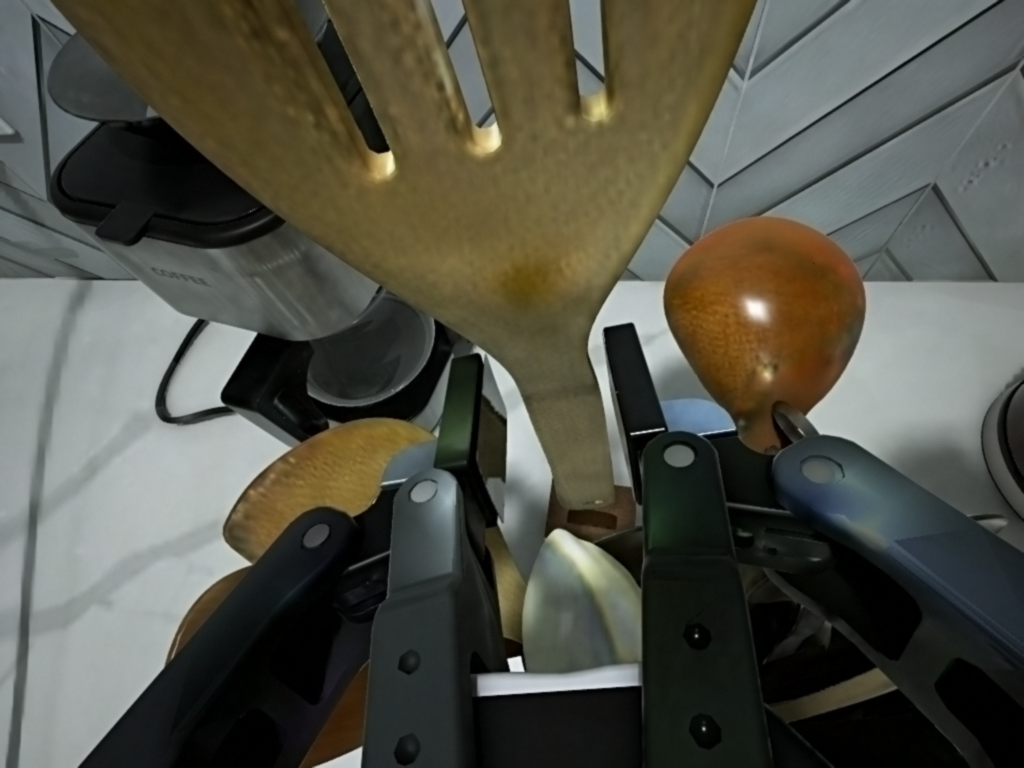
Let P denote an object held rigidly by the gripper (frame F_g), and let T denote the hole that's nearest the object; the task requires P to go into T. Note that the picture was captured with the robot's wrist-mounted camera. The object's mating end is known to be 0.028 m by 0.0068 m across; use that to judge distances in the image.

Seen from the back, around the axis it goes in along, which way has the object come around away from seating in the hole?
Counterclockwise
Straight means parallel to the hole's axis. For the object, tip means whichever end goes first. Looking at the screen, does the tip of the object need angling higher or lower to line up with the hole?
Lower
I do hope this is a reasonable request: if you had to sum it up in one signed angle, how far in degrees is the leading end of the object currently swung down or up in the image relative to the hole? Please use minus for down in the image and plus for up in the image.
+5°
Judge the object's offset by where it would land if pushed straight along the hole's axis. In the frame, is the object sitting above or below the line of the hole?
Below
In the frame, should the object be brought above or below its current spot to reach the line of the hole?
Above
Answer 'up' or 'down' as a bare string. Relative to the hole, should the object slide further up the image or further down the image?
up
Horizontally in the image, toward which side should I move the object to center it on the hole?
The right.
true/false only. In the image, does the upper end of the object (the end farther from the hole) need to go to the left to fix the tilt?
false
